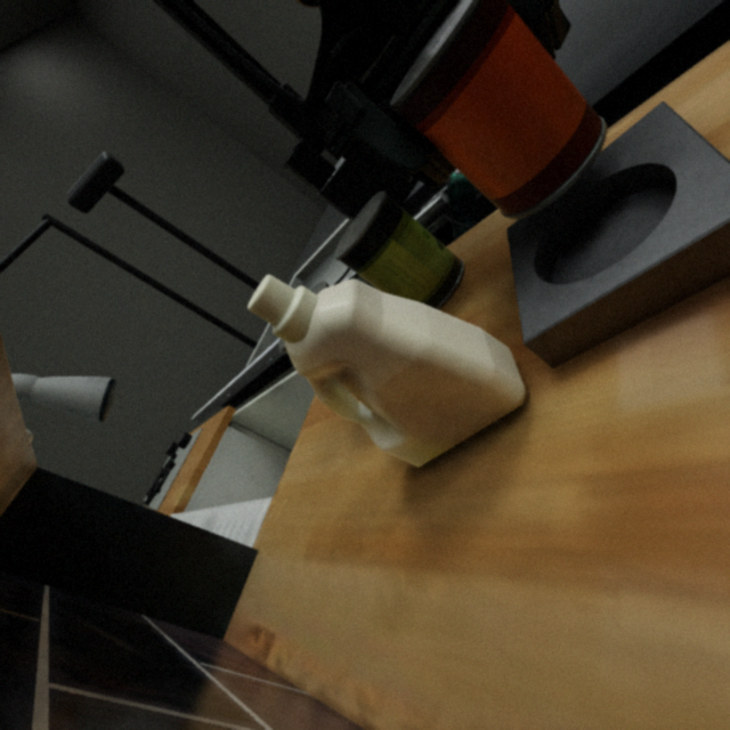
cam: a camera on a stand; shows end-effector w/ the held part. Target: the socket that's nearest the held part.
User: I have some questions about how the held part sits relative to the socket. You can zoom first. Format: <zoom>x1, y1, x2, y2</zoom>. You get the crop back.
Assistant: <zoom>360, 40, 730, 410</zoom>
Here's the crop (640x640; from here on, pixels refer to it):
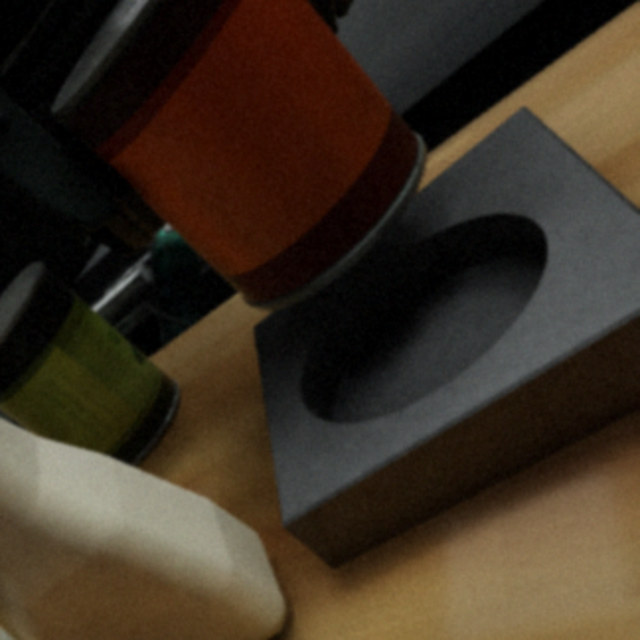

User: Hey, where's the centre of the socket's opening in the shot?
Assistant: [408, 320]

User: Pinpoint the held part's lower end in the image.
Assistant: [328, 227]

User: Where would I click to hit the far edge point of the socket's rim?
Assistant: [369, 277]

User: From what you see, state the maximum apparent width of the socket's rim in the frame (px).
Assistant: 296 px

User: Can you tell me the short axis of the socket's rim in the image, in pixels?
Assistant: 131 px

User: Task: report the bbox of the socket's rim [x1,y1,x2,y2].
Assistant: [300, 213, 547, 423]

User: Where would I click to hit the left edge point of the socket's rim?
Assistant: [304, 404]

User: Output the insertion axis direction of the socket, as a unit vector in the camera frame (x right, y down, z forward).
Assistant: [0.78, 0.51, 0.37]

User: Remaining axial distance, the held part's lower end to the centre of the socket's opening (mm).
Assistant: 12.2 mm

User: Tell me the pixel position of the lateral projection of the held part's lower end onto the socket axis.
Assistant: [370, 278]

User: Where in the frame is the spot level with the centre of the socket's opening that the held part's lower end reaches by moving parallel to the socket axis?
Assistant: [362, 265]

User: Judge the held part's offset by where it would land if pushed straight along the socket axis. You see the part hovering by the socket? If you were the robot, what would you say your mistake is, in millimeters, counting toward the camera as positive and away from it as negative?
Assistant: -30.5 mm

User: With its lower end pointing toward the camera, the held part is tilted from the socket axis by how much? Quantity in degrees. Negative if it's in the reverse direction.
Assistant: 0

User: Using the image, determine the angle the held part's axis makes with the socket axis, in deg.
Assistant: 1 degree
